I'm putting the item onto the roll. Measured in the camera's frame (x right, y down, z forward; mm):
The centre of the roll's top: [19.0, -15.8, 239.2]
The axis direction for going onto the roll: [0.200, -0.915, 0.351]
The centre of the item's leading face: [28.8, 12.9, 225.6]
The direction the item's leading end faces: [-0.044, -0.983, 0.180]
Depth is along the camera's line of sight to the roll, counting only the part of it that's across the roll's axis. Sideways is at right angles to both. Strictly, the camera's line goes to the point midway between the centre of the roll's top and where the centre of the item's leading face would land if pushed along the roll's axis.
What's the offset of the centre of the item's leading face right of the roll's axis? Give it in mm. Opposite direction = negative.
16.0

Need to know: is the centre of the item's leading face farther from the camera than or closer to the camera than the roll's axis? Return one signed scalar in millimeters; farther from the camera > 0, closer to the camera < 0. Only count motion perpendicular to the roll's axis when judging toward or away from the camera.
-1.9

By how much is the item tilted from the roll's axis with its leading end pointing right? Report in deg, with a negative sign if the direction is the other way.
-13.5

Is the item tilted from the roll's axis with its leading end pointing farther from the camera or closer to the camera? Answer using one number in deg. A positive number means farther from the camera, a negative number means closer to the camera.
-11.4
